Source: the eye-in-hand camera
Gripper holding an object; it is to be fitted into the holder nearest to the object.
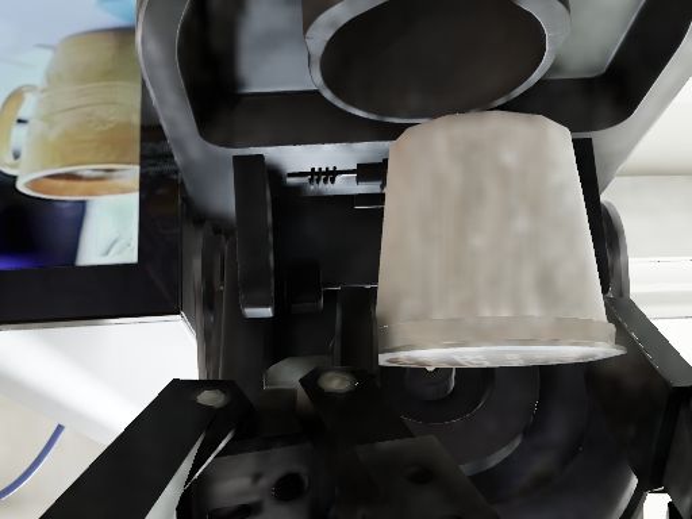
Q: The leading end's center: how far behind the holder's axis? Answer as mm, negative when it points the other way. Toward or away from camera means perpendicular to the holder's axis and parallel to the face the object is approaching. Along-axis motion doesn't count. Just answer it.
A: 7

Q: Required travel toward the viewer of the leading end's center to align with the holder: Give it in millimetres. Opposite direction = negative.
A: 7

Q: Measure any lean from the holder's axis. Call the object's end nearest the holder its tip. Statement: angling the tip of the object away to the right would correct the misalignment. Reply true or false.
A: false

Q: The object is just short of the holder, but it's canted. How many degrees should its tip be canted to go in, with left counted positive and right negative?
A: +5°

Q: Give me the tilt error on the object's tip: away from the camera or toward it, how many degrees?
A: Toward the camera, 8°

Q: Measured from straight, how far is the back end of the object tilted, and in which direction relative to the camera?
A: 8°, away from the camera

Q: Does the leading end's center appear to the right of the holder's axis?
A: yes

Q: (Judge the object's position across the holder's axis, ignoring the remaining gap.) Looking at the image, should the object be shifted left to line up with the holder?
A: Yes

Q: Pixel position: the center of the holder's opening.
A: [432, 60]

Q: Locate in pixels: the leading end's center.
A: [479, 142]

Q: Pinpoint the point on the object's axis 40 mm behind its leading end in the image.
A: [489, 336]

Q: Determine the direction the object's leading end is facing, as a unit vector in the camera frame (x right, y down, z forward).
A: [-0.02, -0.98, 0.20]

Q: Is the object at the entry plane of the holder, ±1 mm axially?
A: no

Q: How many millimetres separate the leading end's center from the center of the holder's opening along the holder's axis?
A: 16 mm

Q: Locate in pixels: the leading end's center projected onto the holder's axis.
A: [440, 131]

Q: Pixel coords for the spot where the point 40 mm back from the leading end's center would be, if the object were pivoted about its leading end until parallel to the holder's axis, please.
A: [506, 330]

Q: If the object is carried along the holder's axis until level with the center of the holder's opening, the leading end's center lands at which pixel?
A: [469, 73]
